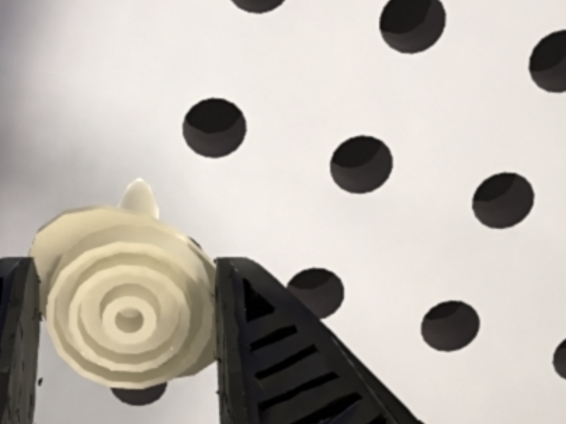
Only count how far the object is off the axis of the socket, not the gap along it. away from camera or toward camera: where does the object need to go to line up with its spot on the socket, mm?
away from camera, 5 mm

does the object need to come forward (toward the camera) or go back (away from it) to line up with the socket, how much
back, 5 mm

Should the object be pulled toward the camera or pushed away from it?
pushed

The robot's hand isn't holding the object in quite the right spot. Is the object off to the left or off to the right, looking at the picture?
It's off to the left.

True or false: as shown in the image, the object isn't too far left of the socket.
False
